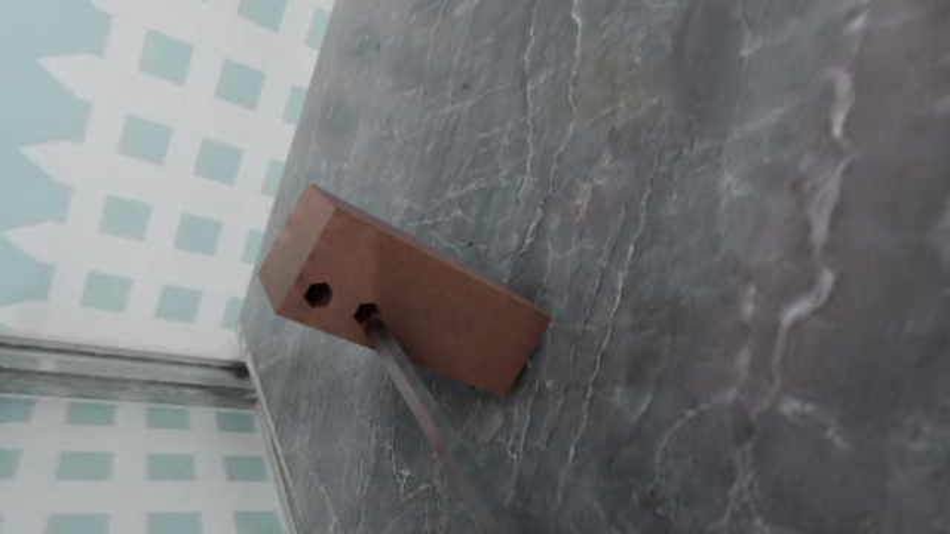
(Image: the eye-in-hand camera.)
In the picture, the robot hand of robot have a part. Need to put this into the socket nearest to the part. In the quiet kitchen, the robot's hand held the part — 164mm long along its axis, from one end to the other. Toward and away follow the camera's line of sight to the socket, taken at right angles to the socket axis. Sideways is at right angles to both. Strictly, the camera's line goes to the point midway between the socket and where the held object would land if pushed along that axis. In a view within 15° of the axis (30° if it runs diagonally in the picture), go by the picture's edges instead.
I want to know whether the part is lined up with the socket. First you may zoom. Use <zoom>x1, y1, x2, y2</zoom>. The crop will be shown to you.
<zoom>320, 250, 470, 400</zoom>
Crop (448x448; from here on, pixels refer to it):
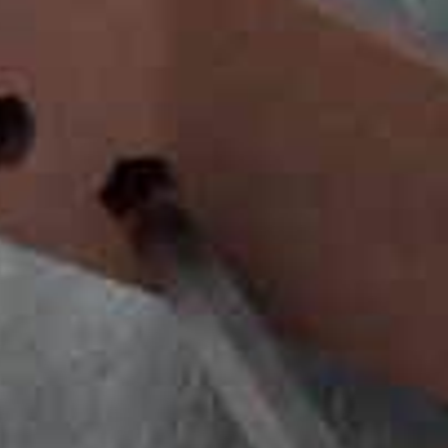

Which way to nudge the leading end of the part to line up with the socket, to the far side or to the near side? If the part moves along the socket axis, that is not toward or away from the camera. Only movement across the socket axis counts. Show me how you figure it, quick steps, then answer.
Leading end at [161, 231], socket at [140, 191]
Gap along the axis ≈ 2.5 mm
Pushed straight in, it lands at [150, 217]
Its miss has a component of 26.7 px to the far side
Scale that way ≈ 11.53 px/mm
Offset = 26.7 / 11.53 = 2.3 mm
Answer: near side

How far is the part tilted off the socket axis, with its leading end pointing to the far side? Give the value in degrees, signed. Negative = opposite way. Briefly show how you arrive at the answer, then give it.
Leading end at [161, 231]
20 mm back along its center line: [264, 395]
If it were straight, that would be at [260, 361]
The difference has a component of 31.1 px to the far side
At about 12.3 px/mm, that's 31.1 / 12.3 = 2.5 mm
Its rear end leans asin(2.5 / 20) = 7° that way, so its leading end points to the near side
Answer: -7

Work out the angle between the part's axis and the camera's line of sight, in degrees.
39

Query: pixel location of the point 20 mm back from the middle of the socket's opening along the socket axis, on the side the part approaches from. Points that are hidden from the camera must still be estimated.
[235, 315]

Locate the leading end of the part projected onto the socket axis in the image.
[150, 205]
